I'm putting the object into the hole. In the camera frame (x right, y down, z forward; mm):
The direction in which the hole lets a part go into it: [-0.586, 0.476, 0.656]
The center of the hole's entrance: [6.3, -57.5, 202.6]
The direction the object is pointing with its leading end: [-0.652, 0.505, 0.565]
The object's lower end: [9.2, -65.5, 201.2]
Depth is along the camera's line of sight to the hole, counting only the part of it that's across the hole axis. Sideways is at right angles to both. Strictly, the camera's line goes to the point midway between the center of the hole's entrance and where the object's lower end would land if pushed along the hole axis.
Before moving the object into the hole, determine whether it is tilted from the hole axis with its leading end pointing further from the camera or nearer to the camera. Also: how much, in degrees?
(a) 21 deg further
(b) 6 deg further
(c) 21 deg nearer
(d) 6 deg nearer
d
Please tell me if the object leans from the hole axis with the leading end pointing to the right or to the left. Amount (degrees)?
3 deg left
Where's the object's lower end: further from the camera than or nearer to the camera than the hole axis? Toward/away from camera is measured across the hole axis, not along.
Further
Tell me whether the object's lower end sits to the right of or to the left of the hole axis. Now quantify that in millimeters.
3.3 mm left
